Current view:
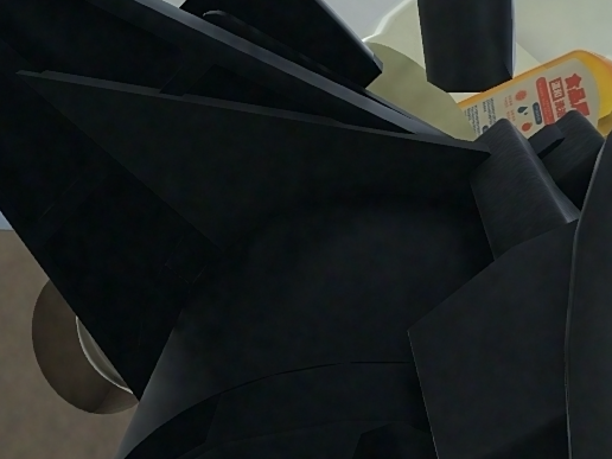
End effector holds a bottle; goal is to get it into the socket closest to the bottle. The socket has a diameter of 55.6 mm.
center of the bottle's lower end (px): (138, 326)
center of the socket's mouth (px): (104, 333)
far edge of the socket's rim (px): (160, 312)
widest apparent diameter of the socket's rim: 157 px
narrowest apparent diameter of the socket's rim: 131 px
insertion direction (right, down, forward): [-0.79, 0.35, 0.51]
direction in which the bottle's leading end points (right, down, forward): [-0.64, 0.43, 0.63]
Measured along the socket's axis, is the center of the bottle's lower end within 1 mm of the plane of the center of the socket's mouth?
no
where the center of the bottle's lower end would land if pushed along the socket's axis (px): (114, 335)
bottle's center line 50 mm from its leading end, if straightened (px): (240, 288)
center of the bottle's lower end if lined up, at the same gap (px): (128, 324)
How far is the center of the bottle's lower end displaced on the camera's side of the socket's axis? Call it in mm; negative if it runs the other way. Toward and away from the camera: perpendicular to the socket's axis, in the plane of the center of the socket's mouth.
-4
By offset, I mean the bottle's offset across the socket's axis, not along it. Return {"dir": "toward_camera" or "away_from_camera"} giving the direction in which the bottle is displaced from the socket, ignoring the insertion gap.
{"dir": "away_from_camera"}
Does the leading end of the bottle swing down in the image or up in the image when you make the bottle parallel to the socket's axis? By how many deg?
up, 7°
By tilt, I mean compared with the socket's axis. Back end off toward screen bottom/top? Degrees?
Toward screen top, 7°
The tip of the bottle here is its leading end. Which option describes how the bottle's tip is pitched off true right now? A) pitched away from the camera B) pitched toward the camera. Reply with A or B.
A
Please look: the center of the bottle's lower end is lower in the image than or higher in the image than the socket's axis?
lower
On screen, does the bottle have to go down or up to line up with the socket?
Up
